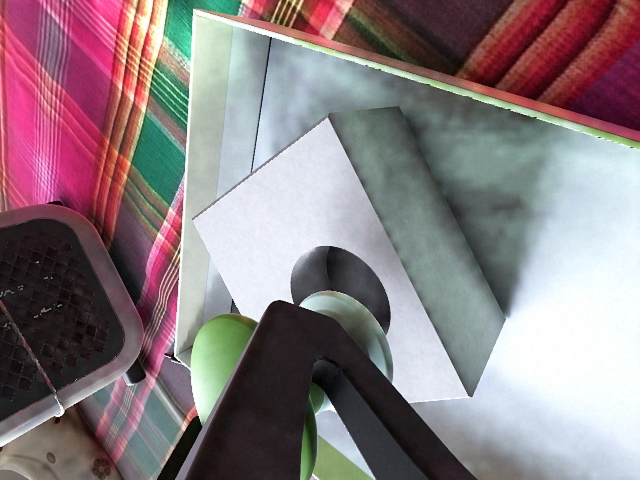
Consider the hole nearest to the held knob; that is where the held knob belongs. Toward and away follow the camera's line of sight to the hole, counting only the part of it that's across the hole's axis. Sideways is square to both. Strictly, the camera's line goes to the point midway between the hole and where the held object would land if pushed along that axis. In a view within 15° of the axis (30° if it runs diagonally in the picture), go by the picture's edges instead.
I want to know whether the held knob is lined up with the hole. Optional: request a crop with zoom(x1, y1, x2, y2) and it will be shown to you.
zoom(250, 180, 510, 440)
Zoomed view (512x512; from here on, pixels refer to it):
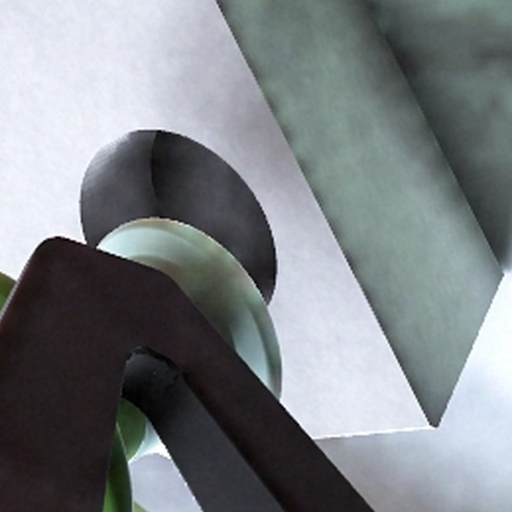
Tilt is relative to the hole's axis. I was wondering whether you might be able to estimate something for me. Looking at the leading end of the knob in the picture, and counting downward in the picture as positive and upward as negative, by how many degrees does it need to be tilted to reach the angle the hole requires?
-10.8°
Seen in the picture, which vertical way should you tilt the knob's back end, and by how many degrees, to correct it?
Down, 10.8°
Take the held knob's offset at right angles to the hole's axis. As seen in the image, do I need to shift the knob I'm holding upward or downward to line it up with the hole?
upward
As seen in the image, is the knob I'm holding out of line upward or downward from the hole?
downward
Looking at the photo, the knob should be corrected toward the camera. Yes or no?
No
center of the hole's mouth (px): (170, 239)
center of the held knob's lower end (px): (176, 338)
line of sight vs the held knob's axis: 44.6°
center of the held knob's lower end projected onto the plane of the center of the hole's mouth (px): (229, 285)
